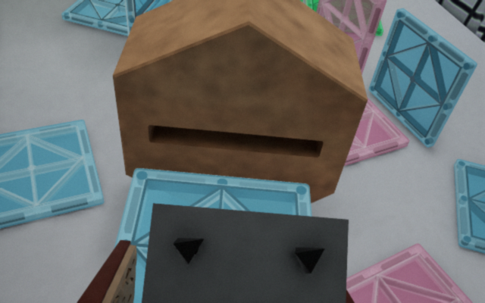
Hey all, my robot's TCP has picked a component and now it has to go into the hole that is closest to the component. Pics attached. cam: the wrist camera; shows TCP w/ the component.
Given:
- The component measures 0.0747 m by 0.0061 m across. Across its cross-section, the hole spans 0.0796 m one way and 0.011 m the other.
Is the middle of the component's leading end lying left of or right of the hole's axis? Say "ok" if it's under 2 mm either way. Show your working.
Leading end at [222, 179], hole at [235, 141]
Gap along the axis ≈ 21.1 mm
Pushed straight in, it lands at [225, 145]
Its miss has a component of 9.5 px left
Scale that way ≈ 2.17 px/mm
Offset = 9.5 / 2.17 = 4.4 mm
So: left
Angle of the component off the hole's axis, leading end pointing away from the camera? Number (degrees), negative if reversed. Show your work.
If it were straight, the component would be seen about 49° from end-on
It's seen about 50° from end-on
Its rear end leans 50 - 49 = 1° away from the camera, so its leading end points toward the camera
So: -1
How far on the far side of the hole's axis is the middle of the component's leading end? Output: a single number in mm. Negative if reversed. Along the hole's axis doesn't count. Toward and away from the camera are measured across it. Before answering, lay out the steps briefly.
Leading end at [222, 179], hole at [235, 141]
Gap along the axis ≈ 21.1 mm
Pushed straight in, it lands at [225, 145]
Its miss has a component of 4.4 px away from the camera
Scale that way ≈ 1.56 px/mm
Offset = 4.4 / 1.56 = 2.8 mm
So: 2.8
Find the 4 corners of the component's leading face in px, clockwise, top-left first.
[136, 166], [308, 182], [305, 191], [137, 176]
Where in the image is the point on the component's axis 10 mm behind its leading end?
[221, 197]
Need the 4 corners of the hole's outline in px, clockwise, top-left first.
[147, 124], [323, 141], [318, 157], [149, 142]
